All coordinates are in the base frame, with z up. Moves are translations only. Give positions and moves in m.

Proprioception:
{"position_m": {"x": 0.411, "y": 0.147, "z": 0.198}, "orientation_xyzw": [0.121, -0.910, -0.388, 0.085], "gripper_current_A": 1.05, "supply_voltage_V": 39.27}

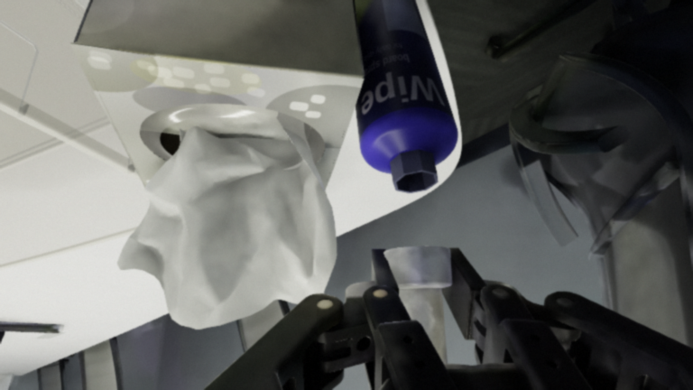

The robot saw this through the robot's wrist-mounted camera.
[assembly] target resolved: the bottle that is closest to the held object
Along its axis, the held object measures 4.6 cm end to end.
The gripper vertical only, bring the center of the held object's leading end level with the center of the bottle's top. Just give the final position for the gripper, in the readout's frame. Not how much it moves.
{"x": 0.411, "y": 0.147, "z": 0.161}
